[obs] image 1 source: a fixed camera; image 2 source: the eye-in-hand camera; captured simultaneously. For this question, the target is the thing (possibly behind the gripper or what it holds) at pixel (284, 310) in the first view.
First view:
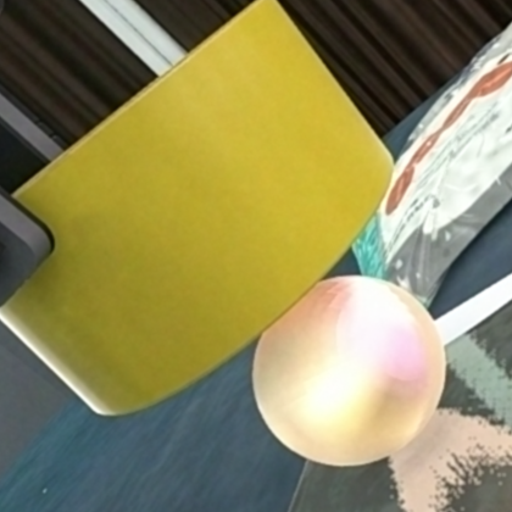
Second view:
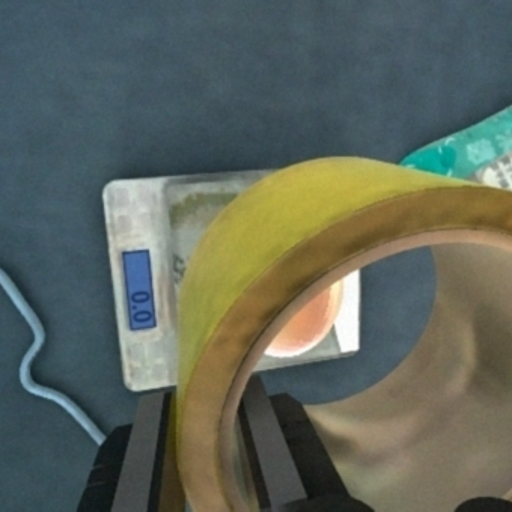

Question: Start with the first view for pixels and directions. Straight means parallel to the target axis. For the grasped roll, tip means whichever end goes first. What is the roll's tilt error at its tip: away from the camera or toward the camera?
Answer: The tip is off by 6° away from the camera.
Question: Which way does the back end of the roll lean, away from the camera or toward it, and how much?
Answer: Toward the camera, 6 degrees.
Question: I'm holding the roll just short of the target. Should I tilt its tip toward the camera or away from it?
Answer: Toward the camera.
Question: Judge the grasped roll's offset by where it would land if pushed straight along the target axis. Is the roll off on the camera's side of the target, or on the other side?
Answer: the other side
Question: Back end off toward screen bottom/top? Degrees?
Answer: Toward screen top, 7°
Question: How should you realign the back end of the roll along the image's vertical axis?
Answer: Tilt it down
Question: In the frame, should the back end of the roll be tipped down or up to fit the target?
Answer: down
